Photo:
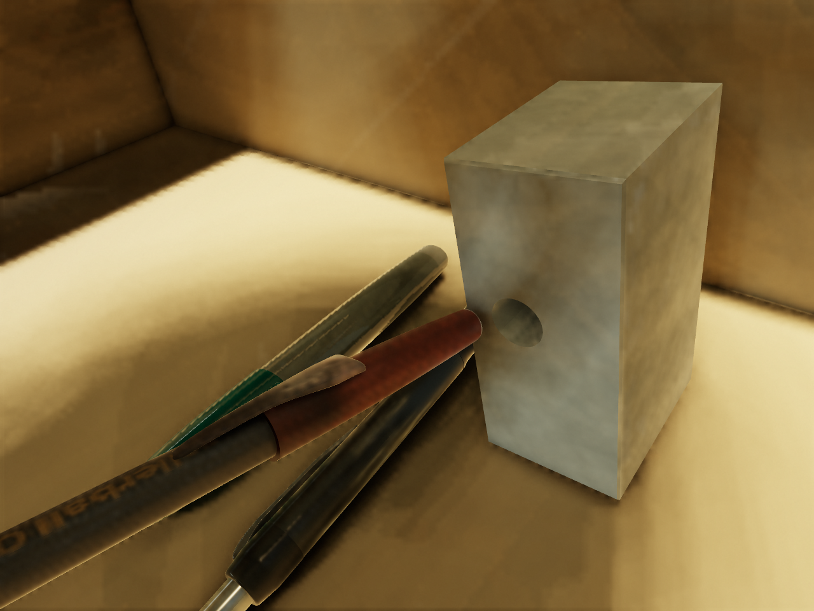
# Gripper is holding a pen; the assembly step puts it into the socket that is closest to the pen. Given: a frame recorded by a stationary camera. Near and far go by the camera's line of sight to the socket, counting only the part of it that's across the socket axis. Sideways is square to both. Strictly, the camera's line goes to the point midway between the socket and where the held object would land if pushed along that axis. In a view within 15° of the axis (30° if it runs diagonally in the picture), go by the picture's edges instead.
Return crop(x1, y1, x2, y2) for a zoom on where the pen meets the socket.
crop(340, 220, 600, 480)
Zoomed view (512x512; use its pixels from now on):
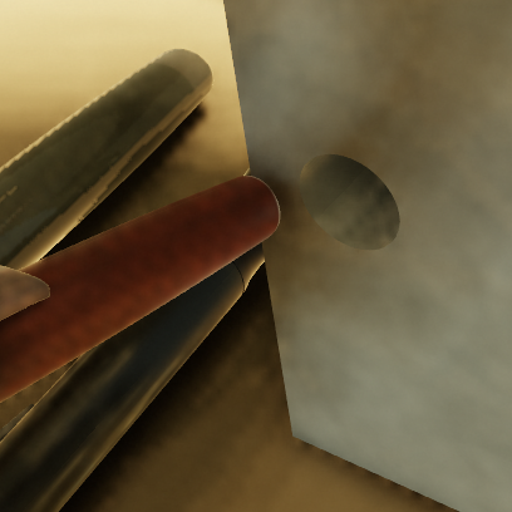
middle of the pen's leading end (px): [256, 205]
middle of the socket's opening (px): [348, 202]
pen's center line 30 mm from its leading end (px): [64, 306]
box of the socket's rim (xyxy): [299, 154, 399, 249]
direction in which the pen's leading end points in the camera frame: [0.71, -0.32, 0.63]
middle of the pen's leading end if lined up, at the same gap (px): [329, 222]
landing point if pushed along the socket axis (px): [275, 186]
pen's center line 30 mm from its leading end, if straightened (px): [90, 367]
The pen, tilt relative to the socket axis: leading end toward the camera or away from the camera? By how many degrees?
away, 7°
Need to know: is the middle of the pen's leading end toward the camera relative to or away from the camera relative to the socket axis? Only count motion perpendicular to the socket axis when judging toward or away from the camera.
away
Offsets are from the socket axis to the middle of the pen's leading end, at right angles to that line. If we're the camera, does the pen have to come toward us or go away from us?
toward us
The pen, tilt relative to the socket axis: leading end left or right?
right
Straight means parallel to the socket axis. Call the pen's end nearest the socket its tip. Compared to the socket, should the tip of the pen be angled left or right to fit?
Left.
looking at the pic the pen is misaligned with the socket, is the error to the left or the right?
to the left
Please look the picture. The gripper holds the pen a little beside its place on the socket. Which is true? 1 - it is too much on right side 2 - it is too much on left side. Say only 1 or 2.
2
